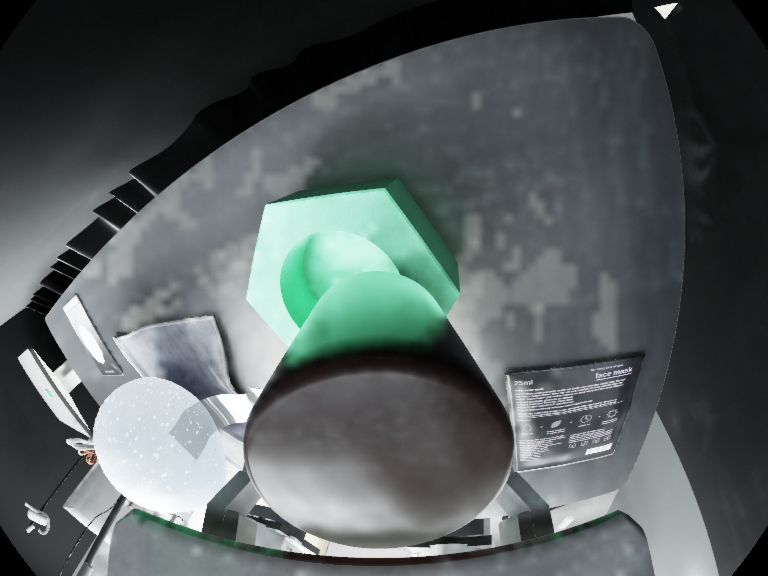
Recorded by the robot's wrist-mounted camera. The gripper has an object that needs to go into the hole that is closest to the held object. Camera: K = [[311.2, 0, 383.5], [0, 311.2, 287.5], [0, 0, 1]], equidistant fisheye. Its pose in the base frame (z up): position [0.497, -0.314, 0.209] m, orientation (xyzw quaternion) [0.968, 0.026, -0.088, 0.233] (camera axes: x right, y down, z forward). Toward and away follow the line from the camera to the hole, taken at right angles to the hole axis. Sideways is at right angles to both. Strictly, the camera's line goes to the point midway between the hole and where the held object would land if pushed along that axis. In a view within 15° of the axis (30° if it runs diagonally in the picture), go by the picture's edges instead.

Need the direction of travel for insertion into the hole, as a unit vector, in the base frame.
[0.00, 0.00, -1.00]

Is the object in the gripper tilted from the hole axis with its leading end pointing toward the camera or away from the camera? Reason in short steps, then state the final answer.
Leading end at (377, 343)
50 mm back along its center line: (378, 389)
If it were straight, that would be at (355, 407)
The difference has a component of 22.0 px toward the camera
At about 1.5 px/mm, that's 22.0 / 1.5 = 14.7 mm
Its back end leans asin(14.7 / 50) = 17° that way, so its leading end points away from the camera
Final answer: Away

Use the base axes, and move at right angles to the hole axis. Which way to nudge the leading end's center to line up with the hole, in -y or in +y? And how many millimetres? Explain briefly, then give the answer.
Move right ≈ -32.1 mm, along [0.92, -0.39, 0.00]
Move away from the camera ≈ -3.2 mm, along [-0.39, -0.92, 0.00]
y: -32.1 × -0.39 + -3.2 × -0.92 = 15.5 mm
Final answer: 15.5 mm +y

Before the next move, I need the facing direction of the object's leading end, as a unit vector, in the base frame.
[-0.20, -0.23, -0.95]

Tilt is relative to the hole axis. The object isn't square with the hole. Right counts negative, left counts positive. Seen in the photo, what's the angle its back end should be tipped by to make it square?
5°

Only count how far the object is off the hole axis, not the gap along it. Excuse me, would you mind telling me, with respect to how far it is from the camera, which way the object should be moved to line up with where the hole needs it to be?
Nearer the camera

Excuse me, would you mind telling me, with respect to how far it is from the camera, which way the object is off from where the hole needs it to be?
Too far from the camera

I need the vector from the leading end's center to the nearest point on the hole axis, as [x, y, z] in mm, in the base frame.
[-28.2, 15.5, 0.0]
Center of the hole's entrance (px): (339, 297)
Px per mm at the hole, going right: 1.6
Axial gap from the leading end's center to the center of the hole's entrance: 20.8 mm
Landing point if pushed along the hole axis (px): (384, 323)
